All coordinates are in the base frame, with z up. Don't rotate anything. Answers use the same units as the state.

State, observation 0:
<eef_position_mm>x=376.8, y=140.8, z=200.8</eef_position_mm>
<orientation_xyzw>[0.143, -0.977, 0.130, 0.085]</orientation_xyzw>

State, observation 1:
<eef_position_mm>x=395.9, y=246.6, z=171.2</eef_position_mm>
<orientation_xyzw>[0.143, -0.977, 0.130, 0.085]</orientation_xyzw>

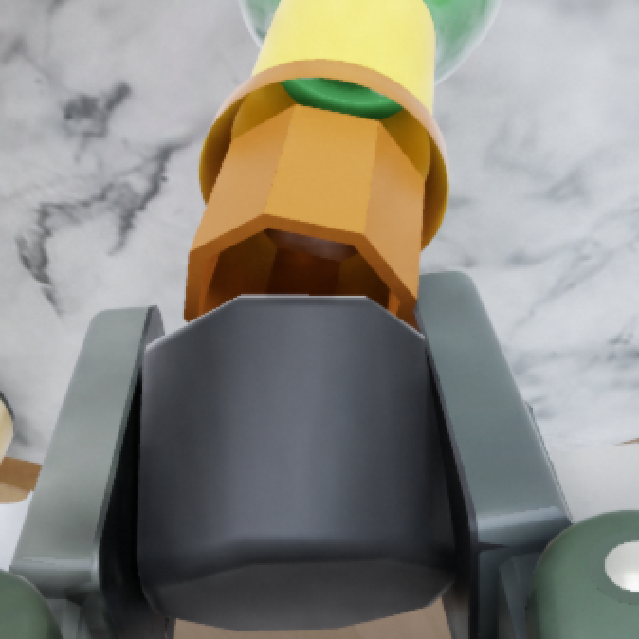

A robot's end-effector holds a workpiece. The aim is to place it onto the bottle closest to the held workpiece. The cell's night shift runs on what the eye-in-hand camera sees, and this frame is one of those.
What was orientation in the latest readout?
[0.143, -0.977, 0.130, 0.085]
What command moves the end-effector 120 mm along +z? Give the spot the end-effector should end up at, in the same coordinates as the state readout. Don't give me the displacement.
x=395.9, y=246.6, z=291.2
